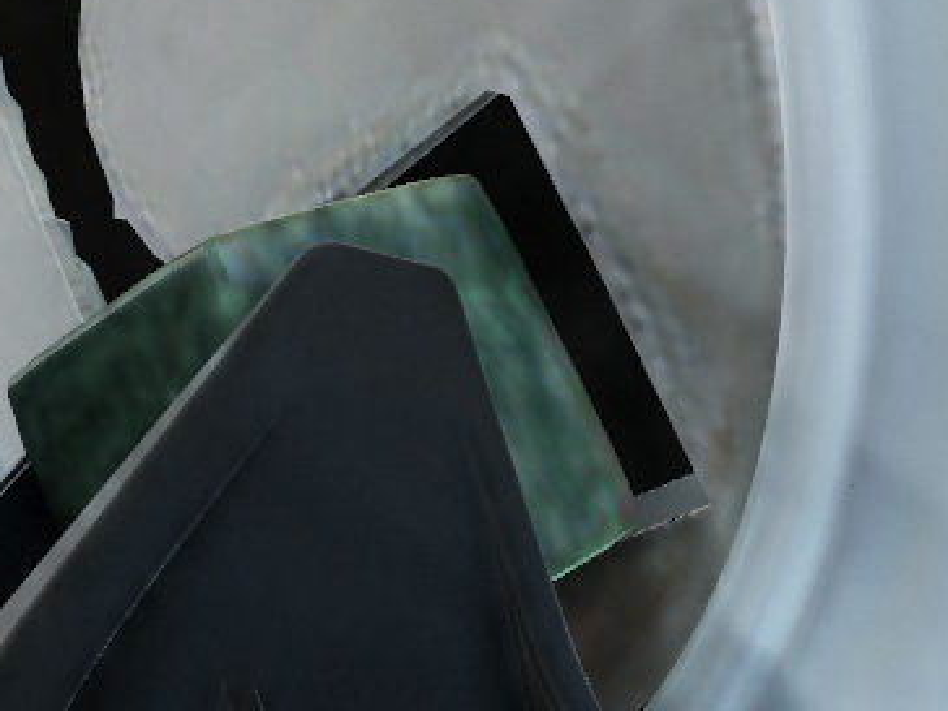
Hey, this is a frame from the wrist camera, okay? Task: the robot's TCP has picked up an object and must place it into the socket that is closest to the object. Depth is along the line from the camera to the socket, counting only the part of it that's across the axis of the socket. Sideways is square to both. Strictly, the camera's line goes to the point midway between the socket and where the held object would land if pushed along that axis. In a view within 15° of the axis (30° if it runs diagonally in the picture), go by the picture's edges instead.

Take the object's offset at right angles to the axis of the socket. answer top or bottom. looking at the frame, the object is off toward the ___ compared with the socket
bottom
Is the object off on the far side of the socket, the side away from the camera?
Yes
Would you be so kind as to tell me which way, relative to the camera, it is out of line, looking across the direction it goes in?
Away from the camera
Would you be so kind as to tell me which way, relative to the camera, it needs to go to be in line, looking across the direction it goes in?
Toward the camera
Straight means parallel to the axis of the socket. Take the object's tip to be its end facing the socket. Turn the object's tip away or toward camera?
toward
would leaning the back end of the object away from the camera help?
yes
